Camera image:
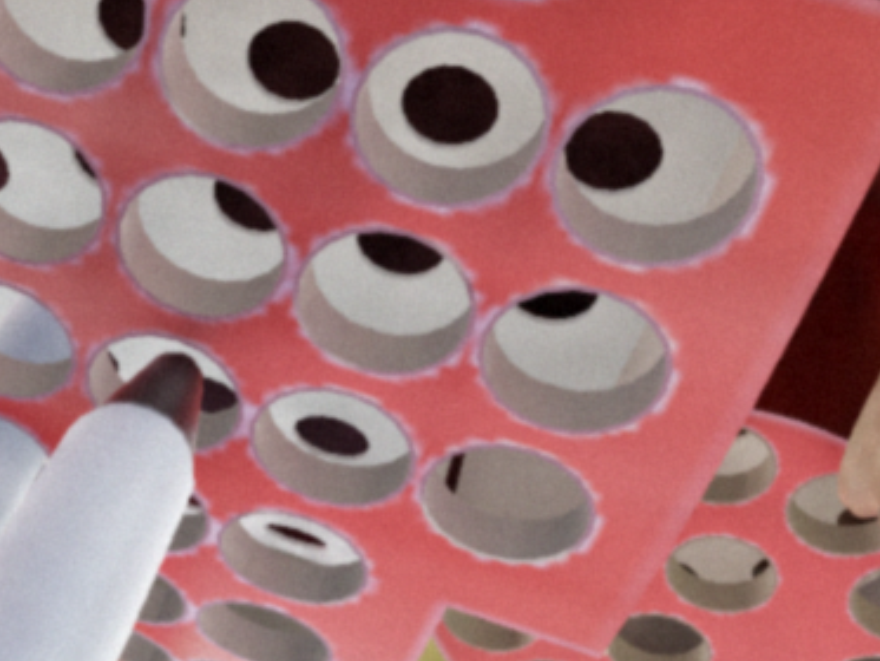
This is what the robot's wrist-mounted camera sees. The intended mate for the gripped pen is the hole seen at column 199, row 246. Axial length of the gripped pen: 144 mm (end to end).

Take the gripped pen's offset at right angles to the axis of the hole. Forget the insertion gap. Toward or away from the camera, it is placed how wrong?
Too far away from the camera

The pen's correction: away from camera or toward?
Toward the camera.

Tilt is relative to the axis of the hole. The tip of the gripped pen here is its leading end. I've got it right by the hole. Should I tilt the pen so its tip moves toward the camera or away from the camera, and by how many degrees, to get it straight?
Tip toward the camera, 2°

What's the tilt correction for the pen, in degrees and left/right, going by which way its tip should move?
3° left
